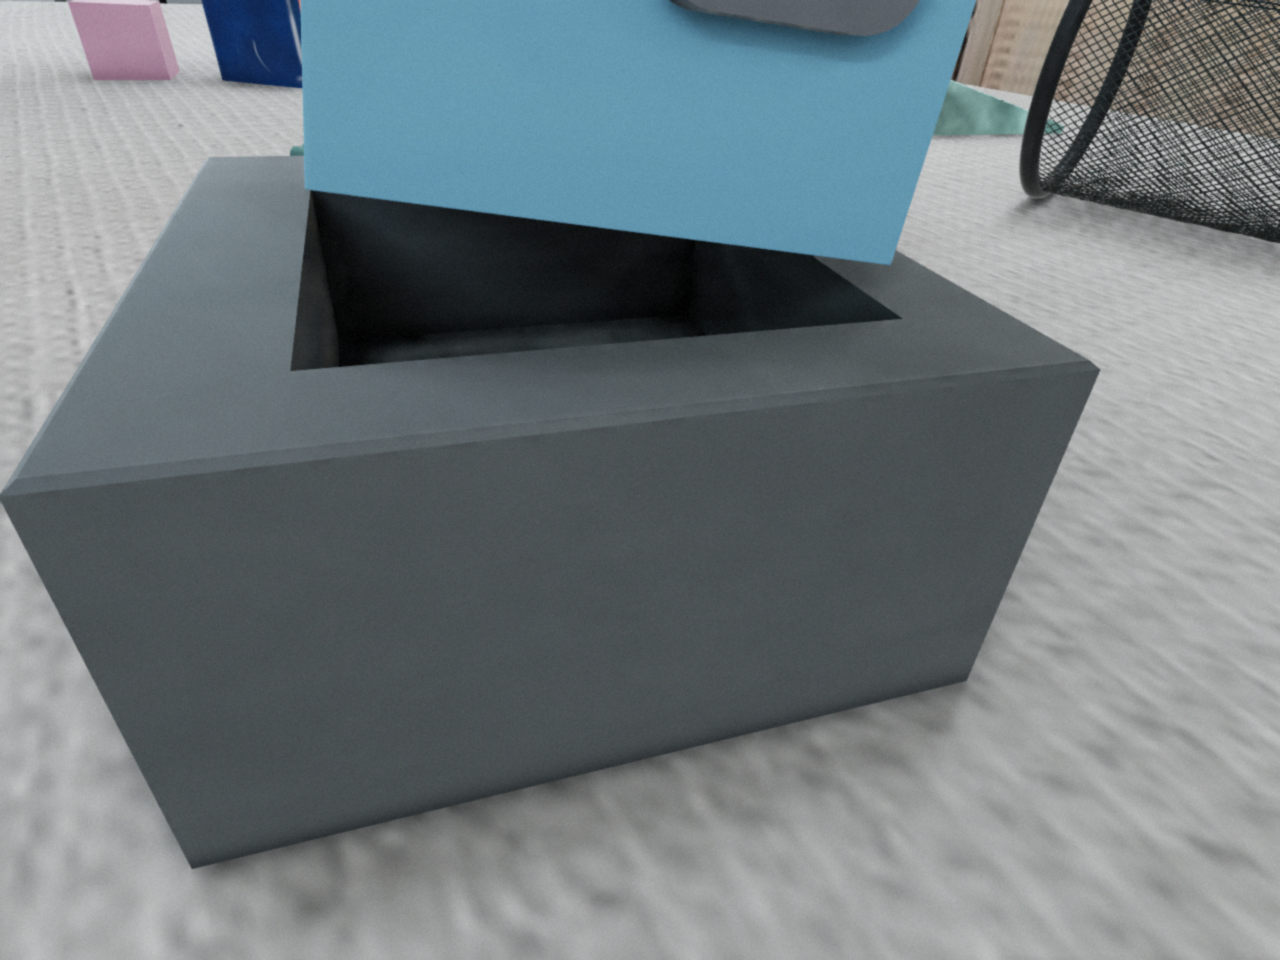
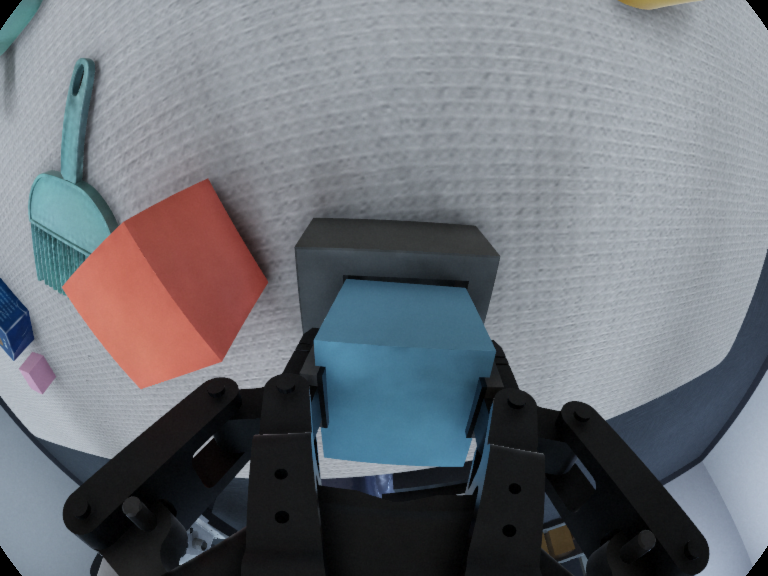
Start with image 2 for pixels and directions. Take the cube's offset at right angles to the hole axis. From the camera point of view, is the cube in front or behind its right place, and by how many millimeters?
In front, 0.8 mm
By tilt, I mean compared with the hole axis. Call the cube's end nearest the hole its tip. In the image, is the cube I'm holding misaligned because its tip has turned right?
Yes
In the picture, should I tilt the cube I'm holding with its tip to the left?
Yes
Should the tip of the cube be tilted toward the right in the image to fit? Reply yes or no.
no
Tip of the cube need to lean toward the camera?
Yes
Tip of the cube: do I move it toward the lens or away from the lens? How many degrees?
Toward the lens, 10°
